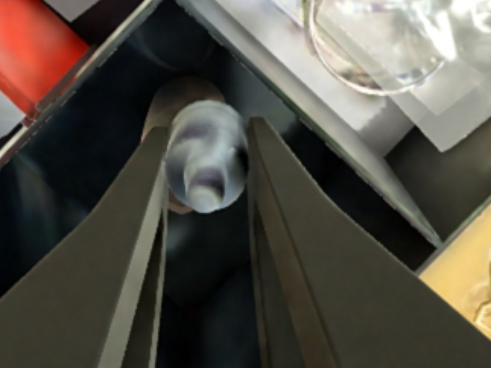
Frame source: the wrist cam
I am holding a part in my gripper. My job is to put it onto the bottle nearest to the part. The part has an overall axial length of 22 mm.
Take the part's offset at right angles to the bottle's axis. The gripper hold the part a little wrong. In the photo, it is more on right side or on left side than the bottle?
Right side
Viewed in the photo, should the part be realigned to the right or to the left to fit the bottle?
Left
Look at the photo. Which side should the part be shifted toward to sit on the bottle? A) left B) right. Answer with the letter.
A
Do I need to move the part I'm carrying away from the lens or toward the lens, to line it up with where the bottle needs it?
I need to move it away from the lens.
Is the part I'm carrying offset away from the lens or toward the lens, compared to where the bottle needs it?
It's offset toward the lens.
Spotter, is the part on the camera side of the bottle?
Yes
